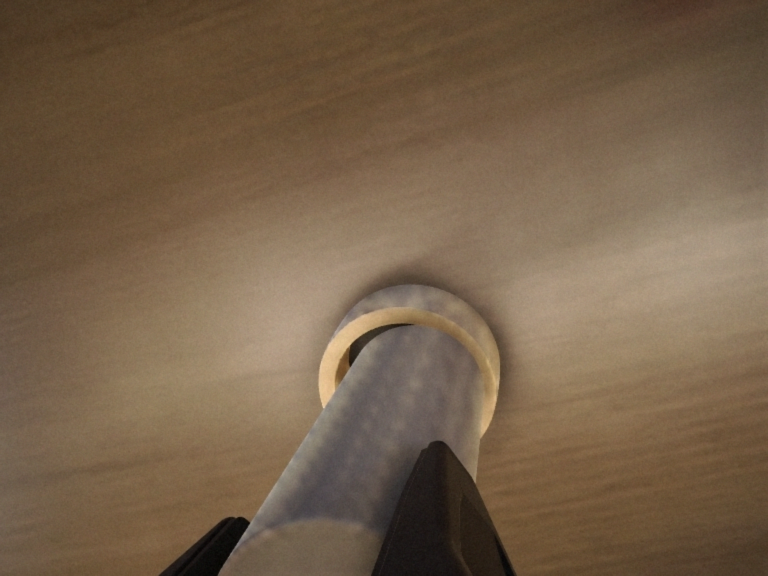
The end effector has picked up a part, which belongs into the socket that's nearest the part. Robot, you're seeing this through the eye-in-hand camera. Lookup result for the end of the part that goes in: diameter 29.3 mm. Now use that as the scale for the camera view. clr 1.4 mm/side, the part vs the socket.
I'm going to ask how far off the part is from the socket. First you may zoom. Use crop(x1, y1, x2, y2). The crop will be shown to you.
crop(180, 150, 600, 570)
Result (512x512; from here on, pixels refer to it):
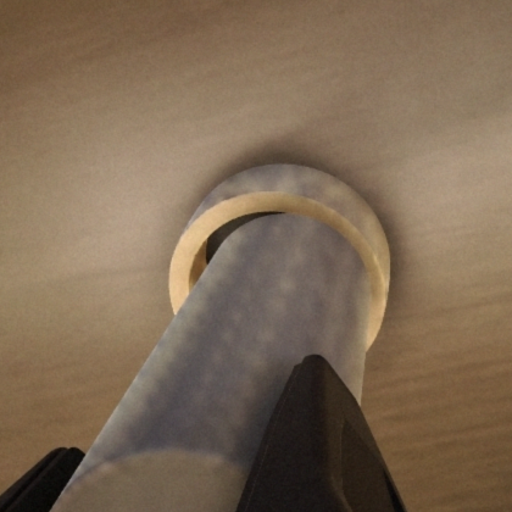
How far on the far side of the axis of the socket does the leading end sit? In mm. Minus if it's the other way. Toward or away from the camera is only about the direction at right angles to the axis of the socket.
-4.1
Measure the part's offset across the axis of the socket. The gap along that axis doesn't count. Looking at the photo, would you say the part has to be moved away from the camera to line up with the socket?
Yes
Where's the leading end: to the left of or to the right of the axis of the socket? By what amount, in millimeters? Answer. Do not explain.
2.2 mm right
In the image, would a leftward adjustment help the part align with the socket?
Yes
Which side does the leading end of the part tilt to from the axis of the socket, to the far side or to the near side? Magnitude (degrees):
8.8° to the far side
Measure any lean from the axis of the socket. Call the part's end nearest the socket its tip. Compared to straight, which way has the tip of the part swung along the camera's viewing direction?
Away from the camera
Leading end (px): [288, 292]
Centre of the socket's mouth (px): [274, 294]
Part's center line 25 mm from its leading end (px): [271, 344]
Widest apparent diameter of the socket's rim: 177 px
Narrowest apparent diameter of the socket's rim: 156 px
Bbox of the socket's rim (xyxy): [190, 212, 363, 370]
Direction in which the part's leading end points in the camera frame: [0.14, -0.20, 0.97]
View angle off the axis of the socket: 28.7°
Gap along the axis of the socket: 5.2 mm
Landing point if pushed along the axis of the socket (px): [292, 279]
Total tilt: 8.8°
